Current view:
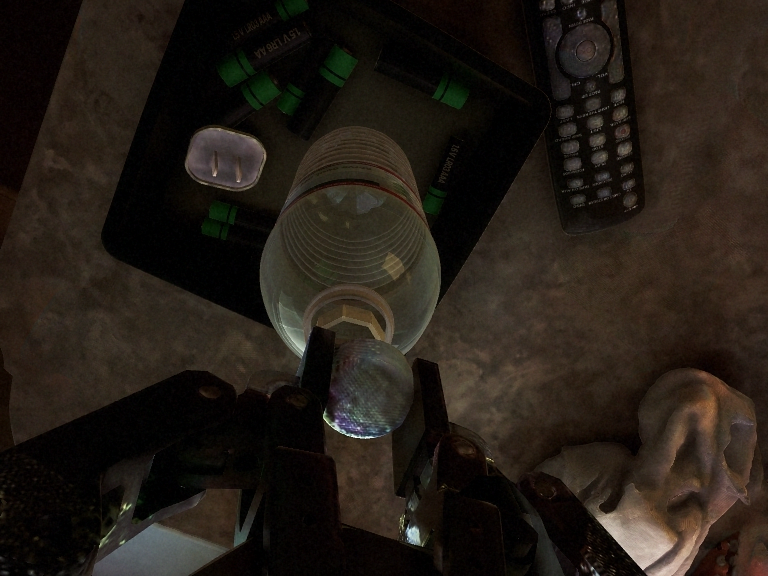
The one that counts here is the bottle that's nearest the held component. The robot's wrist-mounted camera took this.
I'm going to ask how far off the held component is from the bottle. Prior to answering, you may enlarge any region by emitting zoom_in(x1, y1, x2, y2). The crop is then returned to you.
zoom_in(280, 270, 490, 480)
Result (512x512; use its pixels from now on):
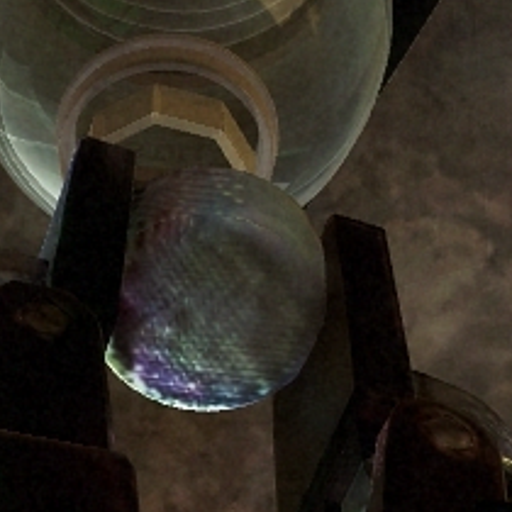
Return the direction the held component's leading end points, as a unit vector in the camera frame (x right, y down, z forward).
[-0.01, -0.42, 0.91]
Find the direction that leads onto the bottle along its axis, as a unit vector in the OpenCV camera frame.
[-0.03, -0.41, 0.91]
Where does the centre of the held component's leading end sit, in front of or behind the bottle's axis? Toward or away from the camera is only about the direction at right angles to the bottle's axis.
Behind
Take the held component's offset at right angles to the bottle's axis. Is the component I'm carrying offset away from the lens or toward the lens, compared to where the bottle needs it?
It's offset away from the lens.
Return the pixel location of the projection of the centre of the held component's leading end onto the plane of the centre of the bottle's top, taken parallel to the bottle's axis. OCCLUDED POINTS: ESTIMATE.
(208,243)
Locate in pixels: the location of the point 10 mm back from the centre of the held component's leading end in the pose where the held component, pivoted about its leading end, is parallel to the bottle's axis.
(208,315)
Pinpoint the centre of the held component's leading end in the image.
(208,266)
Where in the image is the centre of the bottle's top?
(164,194)
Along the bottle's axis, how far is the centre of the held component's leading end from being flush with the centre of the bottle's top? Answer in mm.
5.1 mm
